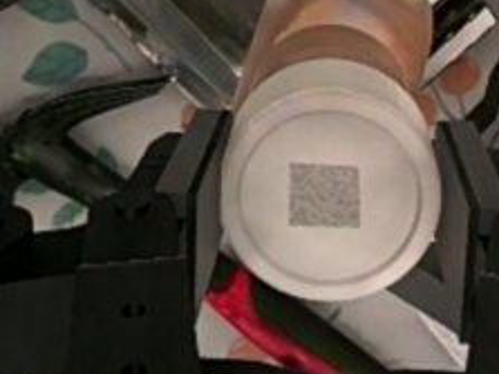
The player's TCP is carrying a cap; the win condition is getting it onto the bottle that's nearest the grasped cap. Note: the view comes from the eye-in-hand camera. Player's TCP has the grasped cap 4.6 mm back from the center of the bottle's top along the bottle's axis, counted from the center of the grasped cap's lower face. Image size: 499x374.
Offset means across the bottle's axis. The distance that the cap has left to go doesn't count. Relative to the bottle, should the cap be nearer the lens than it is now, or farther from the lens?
Nearer

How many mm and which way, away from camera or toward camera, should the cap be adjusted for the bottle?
3.2 mm toward the camera.
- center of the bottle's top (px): [329, 133]
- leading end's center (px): [329, 157]
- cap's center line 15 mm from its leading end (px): [329, 192]
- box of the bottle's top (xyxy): [242, 47, 417, 216]
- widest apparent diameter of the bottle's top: 177 px
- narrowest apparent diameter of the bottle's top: 168 px
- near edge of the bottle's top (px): [328, 46]
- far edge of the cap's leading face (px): [330, 252]
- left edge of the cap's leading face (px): [228, 157]
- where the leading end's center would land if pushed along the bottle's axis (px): [329, 147]
